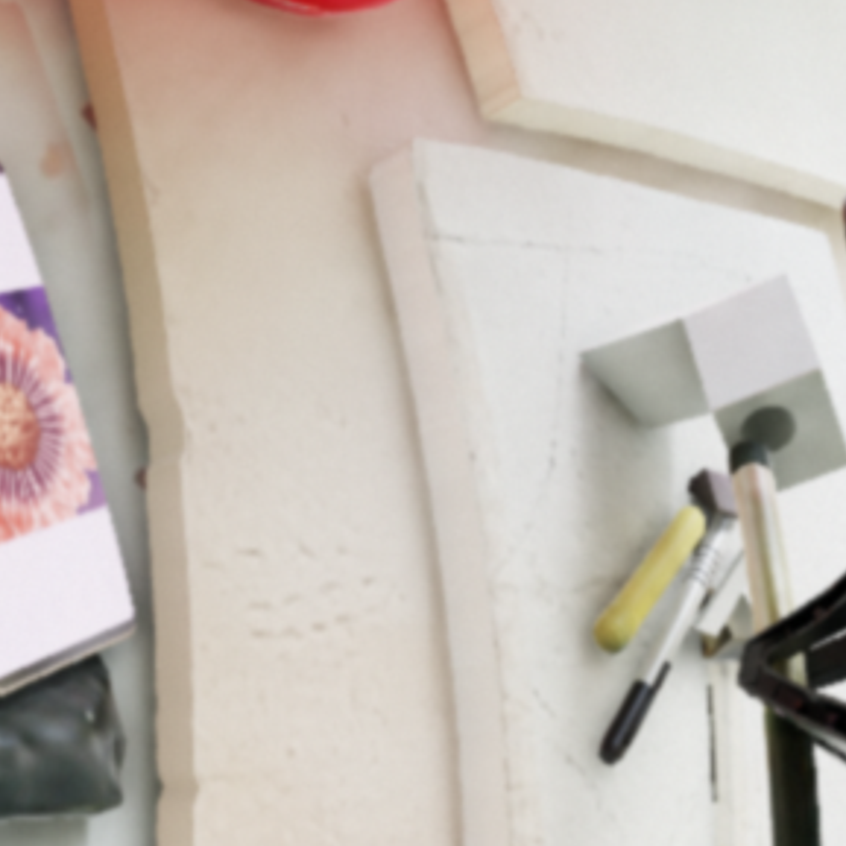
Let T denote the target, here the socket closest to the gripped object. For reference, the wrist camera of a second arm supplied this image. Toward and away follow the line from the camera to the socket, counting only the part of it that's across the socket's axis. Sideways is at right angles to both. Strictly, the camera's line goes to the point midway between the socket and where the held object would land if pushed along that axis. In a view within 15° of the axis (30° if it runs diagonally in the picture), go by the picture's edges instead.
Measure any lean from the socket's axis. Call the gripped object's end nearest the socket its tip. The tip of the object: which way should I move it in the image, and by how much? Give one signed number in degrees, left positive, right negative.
3.6°
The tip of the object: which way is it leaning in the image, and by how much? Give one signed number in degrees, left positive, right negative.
-3.6°
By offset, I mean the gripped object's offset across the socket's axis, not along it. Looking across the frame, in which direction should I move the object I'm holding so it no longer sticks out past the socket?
To the right.
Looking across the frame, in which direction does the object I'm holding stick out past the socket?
To the left.
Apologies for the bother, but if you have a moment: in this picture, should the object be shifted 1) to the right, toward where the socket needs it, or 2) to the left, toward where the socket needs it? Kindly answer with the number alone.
1
